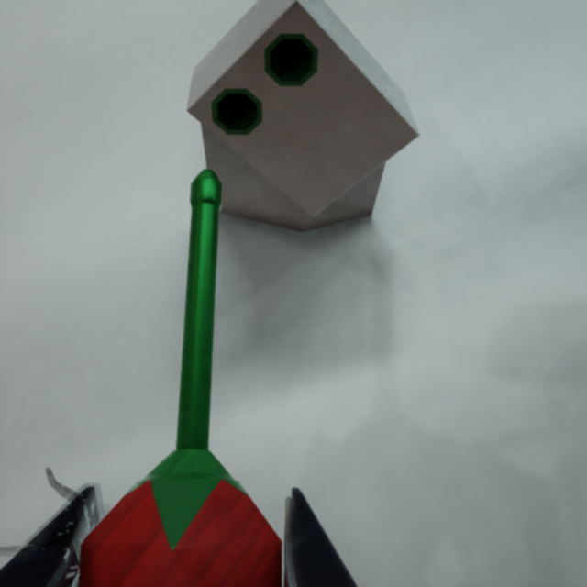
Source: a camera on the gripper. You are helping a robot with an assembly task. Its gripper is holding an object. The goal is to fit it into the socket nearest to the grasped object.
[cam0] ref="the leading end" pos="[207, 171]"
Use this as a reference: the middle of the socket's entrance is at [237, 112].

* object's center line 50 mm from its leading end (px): [194, 421]
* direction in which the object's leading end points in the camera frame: [-0.01, -0.93, 0.36]
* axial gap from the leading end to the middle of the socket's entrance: 26.6 mm
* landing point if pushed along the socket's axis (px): [214, 108]
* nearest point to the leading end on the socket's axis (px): [233, 176]
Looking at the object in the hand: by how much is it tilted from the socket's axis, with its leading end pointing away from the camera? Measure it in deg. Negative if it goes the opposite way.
-23.7
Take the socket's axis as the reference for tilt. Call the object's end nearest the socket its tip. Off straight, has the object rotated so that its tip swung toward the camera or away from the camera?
Toward the camera
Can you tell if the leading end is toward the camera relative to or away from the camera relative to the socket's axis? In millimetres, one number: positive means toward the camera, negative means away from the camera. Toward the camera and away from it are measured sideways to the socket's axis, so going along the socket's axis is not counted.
0.4
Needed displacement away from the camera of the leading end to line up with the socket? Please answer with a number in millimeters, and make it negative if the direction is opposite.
0.4
